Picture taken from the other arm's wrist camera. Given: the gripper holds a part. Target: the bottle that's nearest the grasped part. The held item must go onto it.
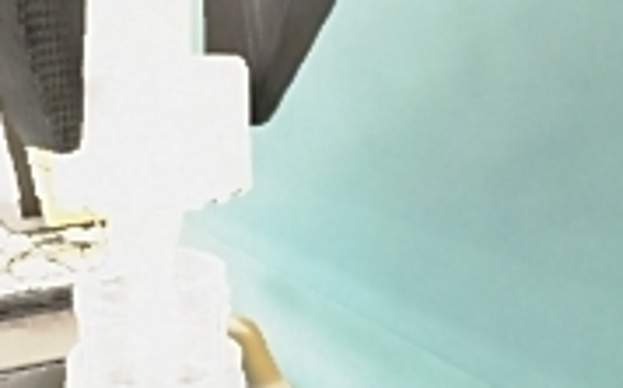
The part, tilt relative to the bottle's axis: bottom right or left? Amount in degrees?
Right, 1.2°

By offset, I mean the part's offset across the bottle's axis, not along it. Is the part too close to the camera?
Yes.

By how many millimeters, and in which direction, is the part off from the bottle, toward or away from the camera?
5 mm toward the camera
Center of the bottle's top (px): (150, 268)
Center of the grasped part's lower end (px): (152, 191)
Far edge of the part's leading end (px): (151, 174)
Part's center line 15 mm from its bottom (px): (145, 89)
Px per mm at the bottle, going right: 6.0
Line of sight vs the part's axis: 79.1°
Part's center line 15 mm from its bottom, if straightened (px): (147, 89)
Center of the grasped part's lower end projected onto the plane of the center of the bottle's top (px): (155, 276)
